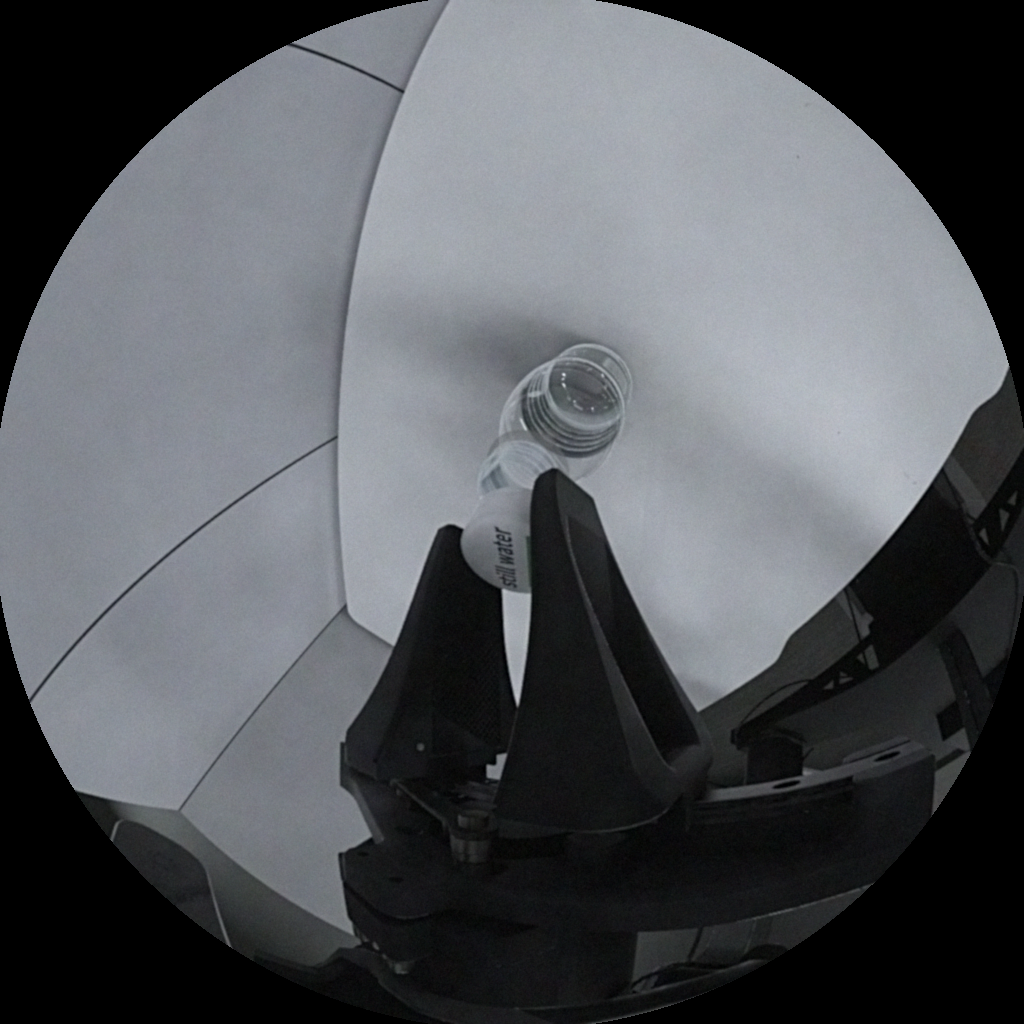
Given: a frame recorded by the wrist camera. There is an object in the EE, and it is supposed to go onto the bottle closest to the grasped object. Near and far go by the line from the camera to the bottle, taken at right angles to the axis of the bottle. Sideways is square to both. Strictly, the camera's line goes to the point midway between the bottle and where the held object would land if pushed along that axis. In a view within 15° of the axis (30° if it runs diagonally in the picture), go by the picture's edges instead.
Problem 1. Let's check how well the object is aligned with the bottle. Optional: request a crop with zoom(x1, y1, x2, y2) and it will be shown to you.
zoom(420, 440, 620, 640)
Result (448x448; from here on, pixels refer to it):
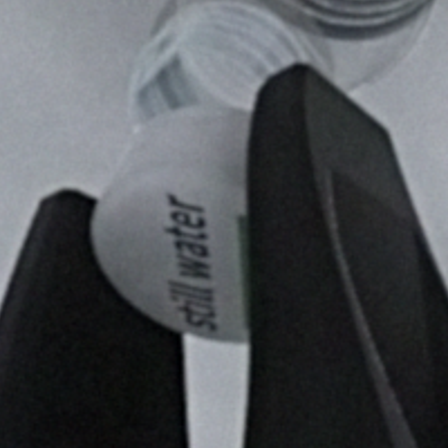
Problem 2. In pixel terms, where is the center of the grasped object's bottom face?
[232, 202]
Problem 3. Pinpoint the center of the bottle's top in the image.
[201, 122]
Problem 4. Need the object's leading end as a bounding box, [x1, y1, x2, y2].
[120, 104, 351, 283]
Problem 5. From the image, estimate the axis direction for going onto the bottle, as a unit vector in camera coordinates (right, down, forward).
[0.35, -0.53, 0.78]
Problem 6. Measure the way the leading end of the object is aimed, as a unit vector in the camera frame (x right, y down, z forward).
[0.27, -0.63, 0.73]
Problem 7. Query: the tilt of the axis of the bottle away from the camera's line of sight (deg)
37 degrees
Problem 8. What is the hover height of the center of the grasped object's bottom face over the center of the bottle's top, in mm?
14.1 mm
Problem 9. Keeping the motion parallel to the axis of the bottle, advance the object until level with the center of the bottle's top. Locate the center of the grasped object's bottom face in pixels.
[264, 146]
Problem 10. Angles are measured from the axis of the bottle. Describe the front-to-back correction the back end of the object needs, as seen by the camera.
Leaning toward the camera
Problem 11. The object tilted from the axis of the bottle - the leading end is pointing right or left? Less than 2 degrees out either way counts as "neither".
Left
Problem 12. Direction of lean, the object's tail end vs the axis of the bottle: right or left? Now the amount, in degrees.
Right, 7 degrees
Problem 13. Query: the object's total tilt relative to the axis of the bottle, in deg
8 degrees
